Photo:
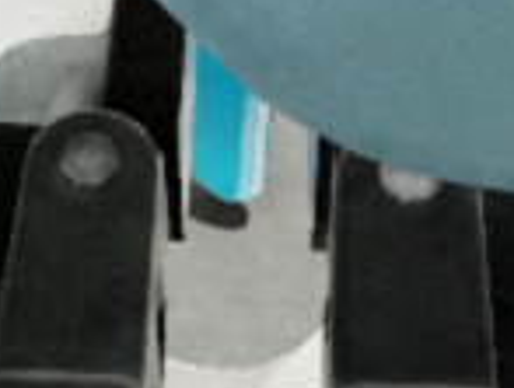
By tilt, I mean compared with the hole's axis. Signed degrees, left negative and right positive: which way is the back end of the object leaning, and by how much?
-11°

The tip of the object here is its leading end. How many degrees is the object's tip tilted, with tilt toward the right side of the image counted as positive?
11°

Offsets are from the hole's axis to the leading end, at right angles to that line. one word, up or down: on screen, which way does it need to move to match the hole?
up
